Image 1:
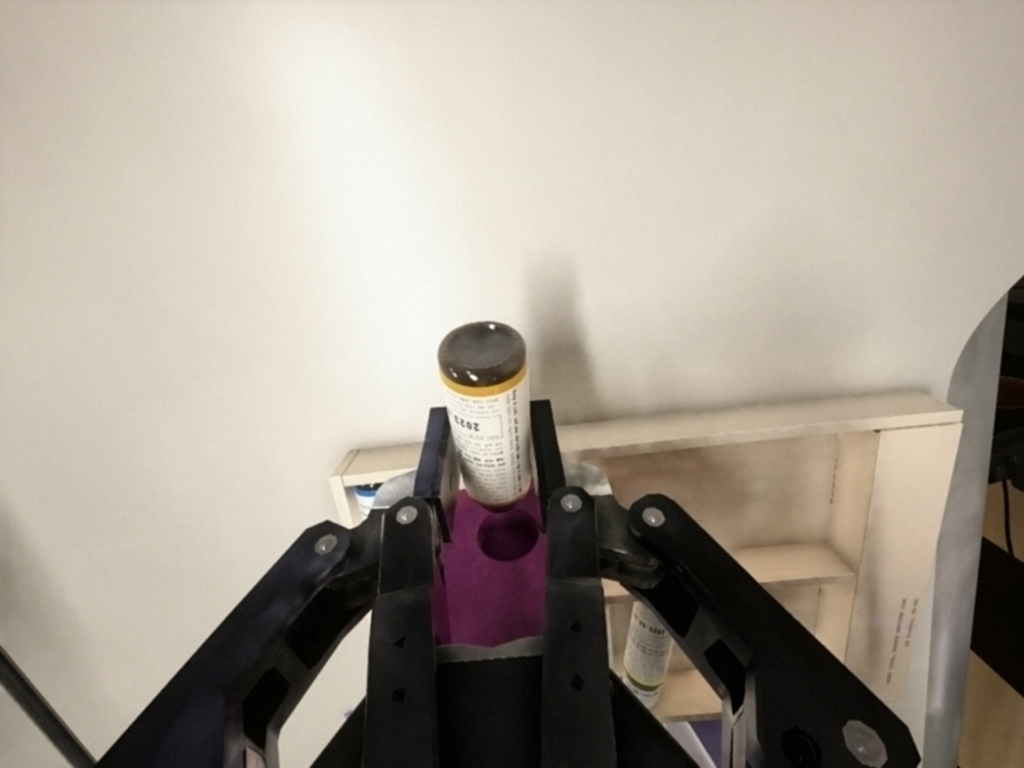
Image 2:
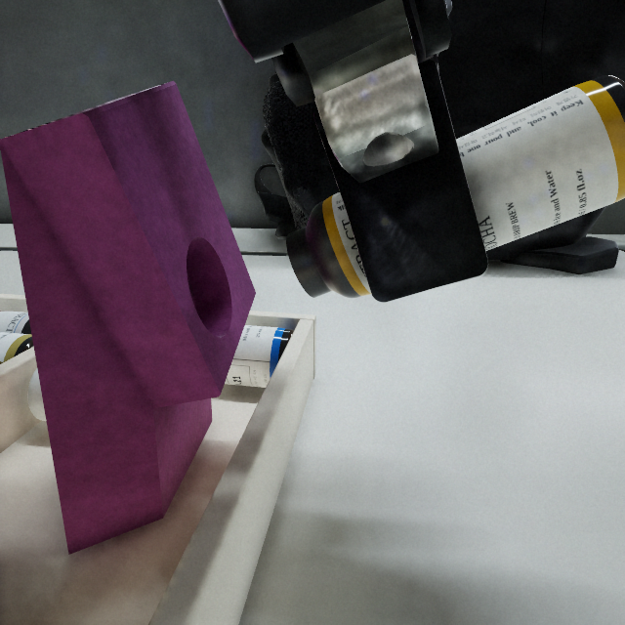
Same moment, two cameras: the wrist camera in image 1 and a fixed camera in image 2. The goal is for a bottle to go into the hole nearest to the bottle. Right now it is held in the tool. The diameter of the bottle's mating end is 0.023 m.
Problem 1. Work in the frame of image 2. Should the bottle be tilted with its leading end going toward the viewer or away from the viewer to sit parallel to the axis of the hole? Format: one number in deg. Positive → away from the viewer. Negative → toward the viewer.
-6
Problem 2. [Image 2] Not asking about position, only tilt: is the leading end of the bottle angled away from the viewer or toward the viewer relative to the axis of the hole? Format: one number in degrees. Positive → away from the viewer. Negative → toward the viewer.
6
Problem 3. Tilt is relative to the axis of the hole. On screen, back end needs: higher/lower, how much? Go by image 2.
Lower, 9°
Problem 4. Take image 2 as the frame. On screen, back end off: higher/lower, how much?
Higher, 9°
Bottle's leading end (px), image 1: [499, 493]
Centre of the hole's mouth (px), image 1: [507, 533]
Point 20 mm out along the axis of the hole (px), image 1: [500, 498]
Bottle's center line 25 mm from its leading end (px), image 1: [494, 451]
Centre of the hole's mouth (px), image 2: [211, 287]
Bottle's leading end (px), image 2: [302, 265]
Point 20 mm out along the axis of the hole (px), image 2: [289, 269]
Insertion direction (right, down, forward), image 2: [-0.96, 0.20, 0.20]
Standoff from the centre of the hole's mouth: 23 mm
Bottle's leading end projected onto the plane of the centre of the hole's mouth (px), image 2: [211, 286]
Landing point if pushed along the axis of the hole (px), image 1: [507, 533]
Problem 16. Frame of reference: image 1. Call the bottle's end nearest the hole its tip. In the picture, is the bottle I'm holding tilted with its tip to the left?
Yes
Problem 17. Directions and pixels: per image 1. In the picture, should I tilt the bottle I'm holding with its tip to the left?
No
